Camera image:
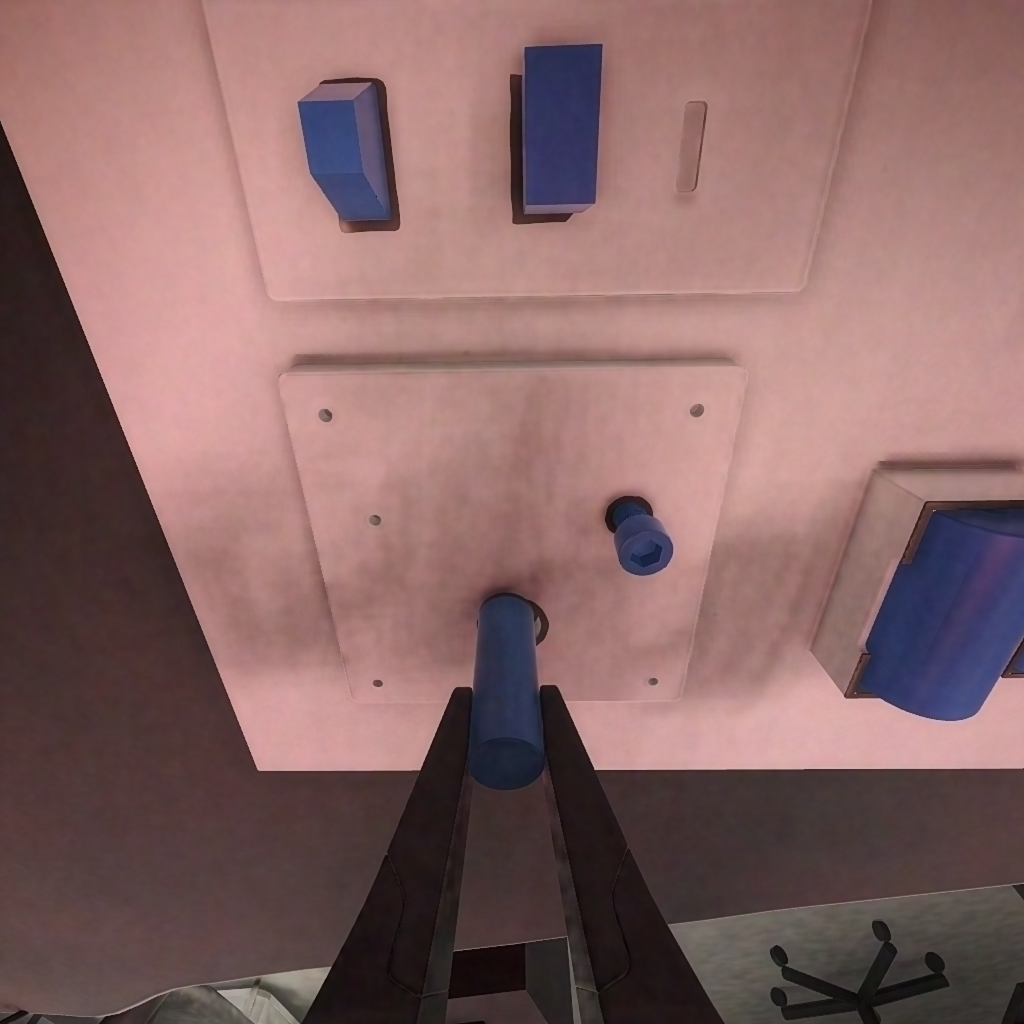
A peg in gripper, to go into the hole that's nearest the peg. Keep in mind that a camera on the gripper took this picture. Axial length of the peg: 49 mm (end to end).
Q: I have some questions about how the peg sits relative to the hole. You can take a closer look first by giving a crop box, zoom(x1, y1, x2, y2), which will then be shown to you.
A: zoom(340, 500, 700, 860)
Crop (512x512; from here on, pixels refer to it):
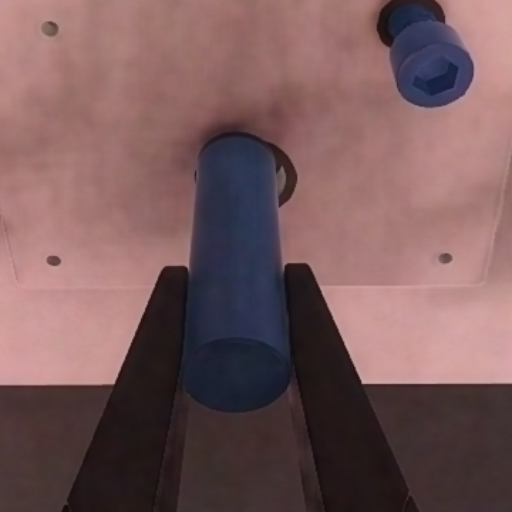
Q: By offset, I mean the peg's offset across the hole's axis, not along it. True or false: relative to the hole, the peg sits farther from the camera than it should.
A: False
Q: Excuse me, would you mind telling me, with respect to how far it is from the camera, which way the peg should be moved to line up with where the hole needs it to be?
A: Farther from the camera
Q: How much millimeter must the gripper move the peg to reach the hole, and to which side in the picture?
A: 2.1 mm to the right
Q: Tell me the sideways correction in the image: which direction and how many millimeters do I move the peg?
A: Right, 2.1 mm
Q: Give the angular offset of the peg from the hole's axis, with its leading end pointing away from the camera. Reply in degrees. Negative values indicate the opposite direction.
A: 1
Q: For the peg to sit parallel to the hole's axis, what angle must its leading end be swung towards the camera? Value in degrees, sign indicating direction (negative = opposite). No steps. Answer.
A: 1
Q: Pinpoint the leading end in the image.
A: [236, 161]
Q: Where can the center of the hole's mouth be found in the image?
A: [246, 179]
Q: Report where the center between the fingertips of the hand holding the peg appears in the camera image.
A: [227, 276]
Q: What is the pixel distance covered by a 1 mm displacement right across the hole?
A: 4.7
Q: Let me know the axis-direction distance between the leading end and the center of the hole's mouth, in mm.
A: 2.5 mm
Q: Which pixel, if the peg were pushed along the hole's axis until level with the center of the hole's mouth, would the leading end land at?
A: [236, 154]
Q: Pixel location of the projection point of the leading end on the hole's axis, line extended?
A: [245, 187]
